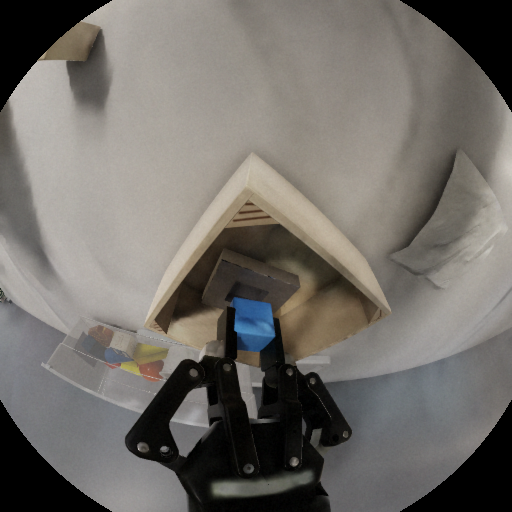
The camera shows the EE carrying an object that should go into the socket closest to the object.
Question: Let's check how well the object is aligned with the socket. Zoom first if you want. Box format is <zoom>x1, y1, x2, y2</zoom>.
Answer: <zoom>200, 220, 320, 340</zoom>
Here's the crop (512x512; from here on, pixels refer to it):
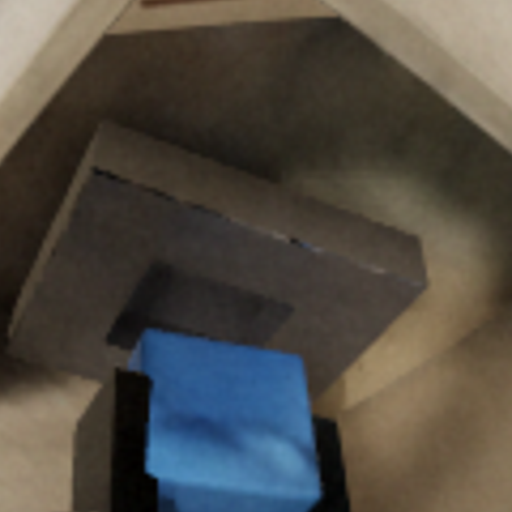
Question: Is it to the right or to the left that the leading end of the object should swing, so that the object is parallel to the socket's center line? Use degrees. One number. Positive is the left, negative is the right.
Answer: -4
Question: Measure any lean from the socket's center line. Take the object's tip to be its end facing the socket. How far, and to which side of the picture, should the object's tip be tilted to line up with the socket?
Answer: 4° to the right
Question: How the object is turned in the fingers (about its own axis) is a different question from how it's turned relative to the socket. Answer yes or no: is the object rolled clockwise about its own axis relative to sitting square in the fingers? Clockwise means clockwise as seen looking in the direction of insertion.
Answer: no
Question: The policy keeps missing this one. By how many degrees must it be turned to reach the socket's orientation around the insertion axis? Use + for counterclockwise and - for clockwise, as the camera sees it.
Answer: -6°
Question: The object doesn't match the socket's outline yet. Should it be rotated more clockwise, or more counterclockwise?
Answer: It should be rotated more clockwise.
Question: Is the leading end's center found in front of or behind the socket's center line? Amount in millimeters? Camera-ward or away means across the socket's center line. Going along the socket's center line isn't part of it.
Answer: 5.1 mm in front
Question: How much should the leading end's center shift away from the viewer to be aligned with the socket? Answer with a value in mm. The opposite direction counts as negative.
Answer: 5.1
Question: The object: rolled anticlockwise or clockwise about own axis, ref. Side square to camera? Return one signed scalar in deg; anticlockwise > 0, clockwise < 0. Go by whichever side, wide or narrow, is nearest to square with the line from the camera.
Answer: -20
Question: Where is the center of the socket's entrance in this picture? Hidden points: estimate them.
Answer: (196, 325)
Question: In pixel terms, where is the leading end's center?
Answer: (201, 383)
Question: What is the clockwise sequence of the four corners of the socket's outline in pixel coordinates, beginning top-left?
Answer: (153, 259), (297, 306), (233, 381), (102, 342)
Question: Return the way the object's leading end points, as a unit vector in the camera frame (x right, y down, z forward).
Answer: [-0.06, -0.63, 0.77]
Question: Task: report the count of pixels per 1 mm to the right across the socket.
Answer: 5.0
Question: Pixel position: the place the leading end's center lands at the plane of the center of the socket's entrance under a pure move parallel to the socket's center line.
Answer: (205, 310)
